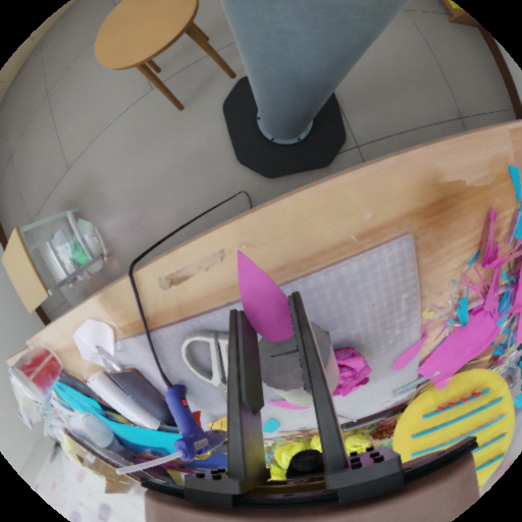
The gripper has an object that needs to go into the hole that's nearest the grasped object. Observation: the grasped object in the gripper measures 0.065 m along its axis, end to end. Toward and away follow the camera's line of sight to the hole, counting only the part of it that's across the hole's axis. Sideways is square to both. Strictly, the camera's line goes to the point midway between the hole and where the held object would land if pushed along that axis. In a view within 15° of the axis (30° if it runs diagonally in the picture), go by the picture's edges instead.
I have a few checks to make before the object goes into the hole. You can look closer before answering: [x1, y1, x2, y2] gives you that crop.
[180, 220, 340, 380]
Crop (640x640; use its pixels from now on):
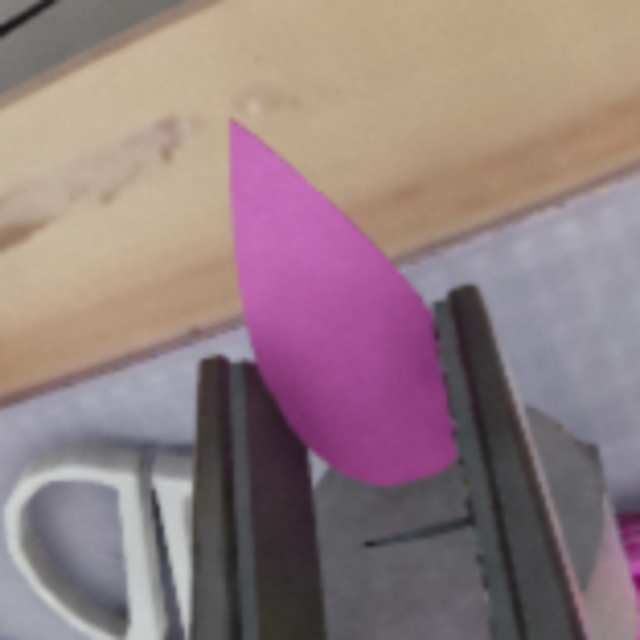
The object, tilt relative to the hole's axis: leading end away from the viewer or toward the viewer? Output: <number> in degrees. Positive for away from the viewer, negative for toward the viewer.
-11
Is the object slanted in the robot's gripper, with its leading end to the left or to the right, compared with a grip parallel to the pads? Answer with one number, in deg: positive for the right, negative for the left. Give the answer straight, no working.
2
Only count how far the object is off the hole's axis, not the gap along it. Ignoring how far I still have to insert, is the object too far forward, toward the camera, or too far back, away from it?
It's too far back.
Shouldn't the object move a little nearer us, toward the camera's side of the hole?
Yes
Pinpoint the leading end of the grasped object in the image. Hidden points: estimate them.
(414, 478)
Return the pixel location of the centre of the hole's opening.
(441, 528)
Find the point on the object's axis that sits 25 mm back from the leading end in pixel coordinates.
(355, 364)
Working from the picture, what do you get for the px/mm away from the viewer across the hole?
5.1
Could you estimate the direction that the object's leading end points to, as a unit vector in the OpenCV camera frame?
[0.38, 0.83, 0.40]
